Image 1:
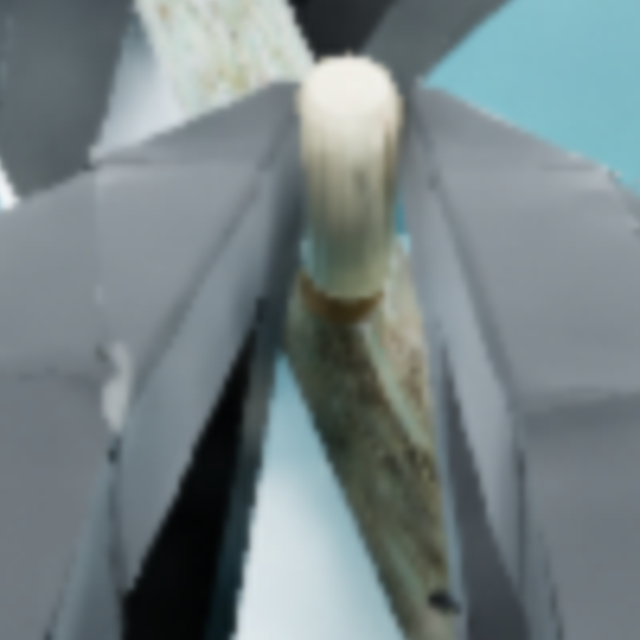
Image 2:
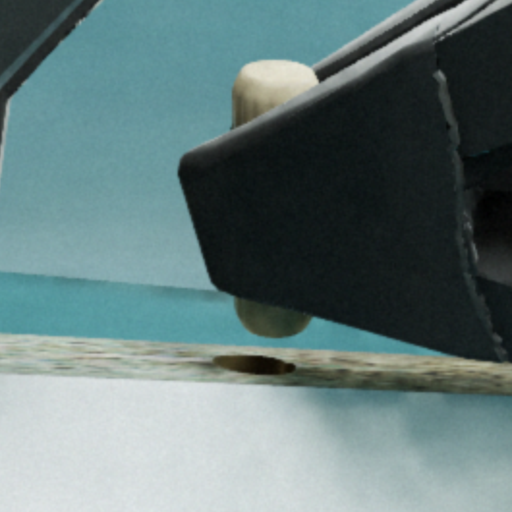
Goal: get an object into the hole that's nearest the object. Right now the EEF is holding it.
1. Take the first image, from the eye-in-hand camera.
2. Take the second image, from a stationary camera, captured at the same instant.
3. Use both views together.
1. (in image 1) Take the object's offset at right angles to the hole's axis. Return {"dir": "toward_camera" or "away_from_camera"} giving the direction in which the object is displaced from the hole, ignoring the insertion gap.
{"dir": "toward_camera"}
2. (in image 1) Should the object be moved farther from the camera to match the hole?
Yes
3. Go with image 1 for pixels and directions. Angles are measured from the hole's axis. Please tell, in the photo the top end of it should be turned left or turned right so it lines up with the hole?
right
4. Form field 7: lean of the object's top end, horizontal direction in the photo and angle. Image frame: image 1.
Left, 14°
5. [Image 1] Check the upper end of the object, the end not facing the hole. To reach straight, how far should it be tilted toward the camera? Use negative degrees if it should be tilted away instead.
-7°
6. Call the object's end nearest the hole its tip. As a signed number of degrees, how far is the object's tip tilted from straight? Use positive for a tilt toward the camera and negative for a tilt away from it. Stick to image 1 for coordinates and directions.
-7°
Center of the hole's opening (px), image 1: (341, 285)
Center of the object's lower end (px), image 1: (350, 273)
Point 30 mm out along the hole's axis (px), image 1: (442, 57)
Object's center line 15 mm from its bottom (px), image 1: (349, 161)
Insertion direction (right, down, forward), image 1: [-0.29, 0.70, 0.66]
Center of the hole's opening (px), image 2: (254, 364)
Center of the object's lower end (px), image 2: (275, 325)
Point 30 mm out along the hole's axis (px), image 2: (271, 43)
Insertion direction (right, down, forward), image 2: [-0.11, 0.94, 0.32]
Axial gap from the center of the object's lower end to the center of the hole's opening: 4.3 mm
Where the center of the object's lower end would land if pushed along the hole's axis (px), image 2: (272, 367)
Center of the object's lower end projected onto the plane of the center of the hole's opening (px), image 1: (337, 302)
